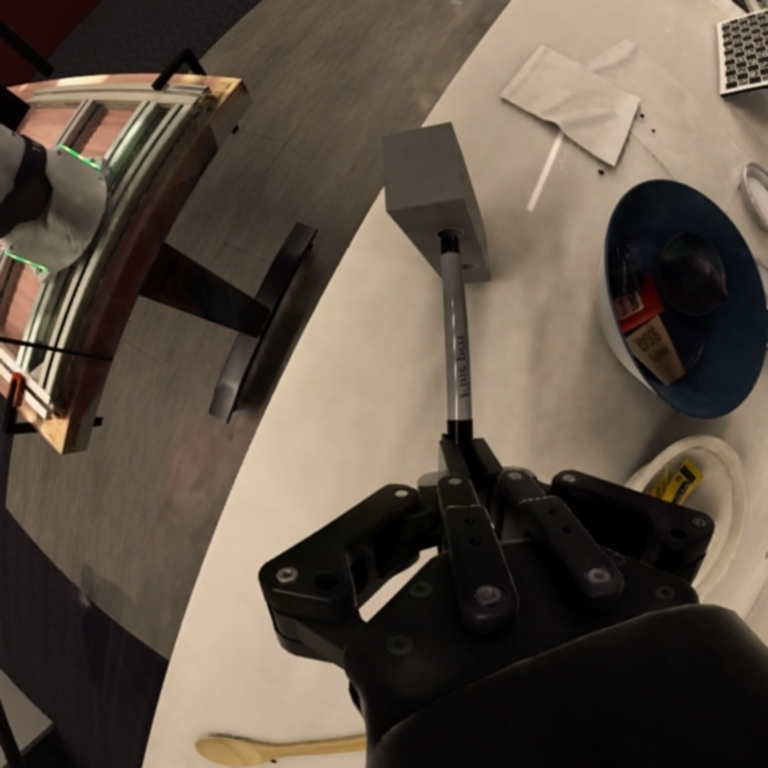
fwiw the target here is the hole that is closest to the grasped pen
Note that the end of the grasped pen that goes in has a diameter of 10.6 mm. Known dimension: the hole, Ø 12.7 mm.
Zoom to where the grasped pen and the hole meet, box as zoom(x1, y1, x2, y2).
zoom(400, 190, 500, 290)
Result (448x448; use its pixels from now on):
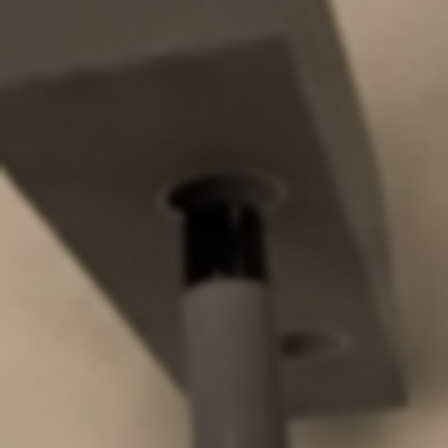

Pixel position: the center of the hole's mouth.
(222, 196)

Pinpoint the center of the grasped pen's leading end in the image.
(222, 215)

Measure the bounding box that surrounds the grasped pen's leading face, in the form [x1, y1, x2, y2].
[180, 198, 263, 230]

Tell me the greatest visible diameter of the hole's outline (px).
116 px

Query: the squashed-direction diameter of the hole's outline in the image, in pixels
45 px

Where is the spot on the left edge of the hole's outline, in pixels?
(164, 201)

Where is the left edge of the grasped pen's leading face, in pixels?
(180, 217)

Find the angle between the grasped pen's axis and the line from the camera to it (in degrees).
67°

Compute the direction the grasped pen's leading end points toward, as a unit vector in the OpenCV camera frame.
[-0.03, -1.00, 0.03]

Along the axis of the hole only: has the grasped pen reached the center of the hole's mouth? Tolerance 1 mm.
No

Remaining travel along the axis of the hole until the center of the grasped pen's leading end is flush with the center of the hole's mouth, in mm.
3.2 mm

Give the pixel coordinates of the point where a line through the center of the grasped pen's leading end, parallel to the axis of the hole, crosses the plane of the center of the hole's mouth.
(219, 188)
